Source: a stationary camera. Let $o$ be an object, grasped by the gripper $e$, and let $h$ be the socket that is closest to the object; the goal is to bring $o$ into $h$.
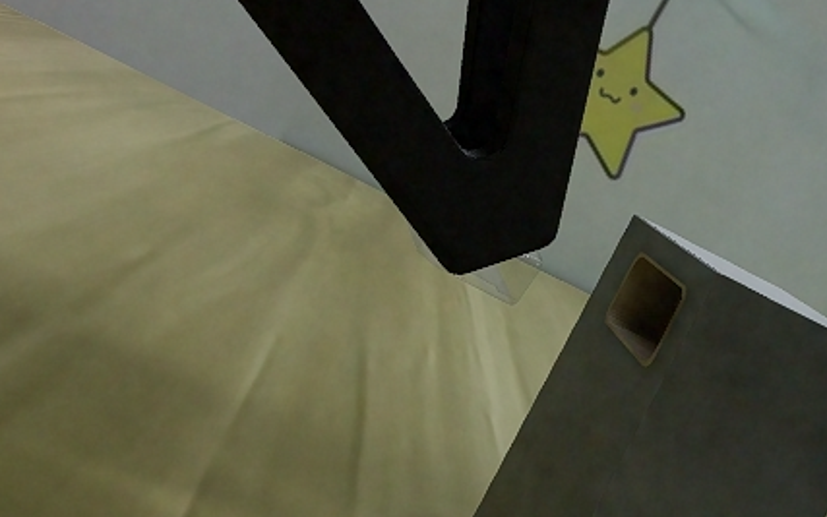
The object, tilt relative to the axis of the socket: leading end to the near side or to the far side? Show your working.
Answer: If it were straight, the object would be seen about 73° from end-on
It's seen about 66° from end-on
Its tail end leans 73 - 66 = 7° to the near side, so its leading end points to the far side
Answer: Far side

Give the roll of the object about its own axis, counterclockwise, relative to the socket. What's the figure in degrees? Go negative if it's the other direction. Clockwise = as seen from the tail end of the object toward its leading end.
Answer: -8

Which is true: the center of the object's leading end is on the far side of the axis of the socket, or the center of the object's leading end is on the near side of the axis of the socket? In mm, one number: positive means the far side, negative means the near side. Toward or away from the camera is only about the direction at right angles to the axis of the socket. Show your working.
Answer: Leading end at [516, 259], socket at [643, 305]
Gap along the axis ≈ 21.0 mm
Pushed straight in, it lands at [640, 318]
Its miss has a component of 2.5 px to the near side
Scale that way ≈ 2.85 px/mm
Offset = 2.5 / 2.85 = 0.9 mm
Answer: -0.9
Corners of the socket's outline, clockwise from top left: [639, 253], [685, 291], [647, 365], [605, 318]
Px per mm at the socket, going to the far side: 2.8
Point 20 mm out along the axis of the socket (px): [526, 249]
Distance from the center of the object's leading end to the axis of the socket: 2.1 mm
